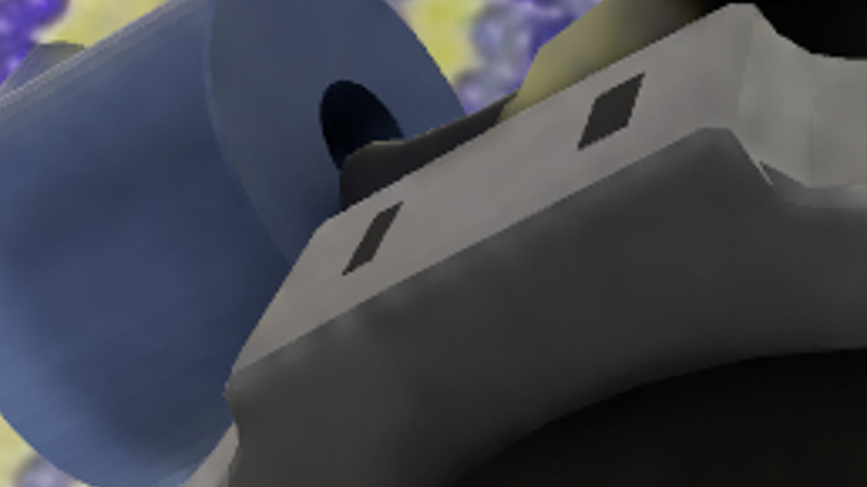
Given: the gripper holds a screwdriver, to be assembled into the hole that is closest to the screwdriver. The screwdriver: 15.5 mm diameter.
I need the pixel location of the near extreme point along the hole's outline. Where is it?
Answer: [333, 163]
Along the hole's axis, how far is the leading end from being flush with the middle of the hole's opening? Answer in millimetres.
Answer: 3.0 mm
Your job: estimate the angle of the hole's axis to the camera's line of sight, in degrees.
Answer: 61°
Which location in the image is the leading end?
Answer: [381, 220]
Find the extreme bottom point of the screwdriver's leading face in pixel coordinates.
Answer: [416, 285]
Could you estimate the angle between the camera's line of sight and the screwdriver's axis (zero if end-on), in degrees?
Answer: 62°
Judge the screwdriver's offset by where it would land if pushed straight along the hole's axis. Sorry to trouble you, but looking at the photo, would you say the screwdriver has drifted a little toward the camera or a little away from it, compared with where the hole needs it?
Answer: toward
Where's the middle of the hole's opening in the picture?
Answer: [369, 145]
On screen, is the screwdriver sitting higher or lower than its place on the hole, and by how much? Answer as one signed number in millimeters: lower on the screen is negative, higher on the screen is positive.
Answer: -7.9 mm
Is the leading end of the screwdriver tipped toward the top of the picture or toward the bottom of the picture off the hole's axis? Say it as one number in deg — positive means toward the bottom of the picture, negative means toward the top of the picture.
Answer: 1
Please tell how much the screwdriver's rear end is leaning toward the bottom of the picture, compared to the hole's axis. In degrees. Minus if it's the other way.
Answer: -1
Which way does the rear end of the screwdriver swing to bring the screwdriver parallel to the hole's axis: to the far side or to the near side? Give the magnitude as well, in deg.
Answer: near side, 2°
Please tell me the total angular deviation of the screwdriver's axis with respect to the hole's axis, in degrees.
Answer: 2°
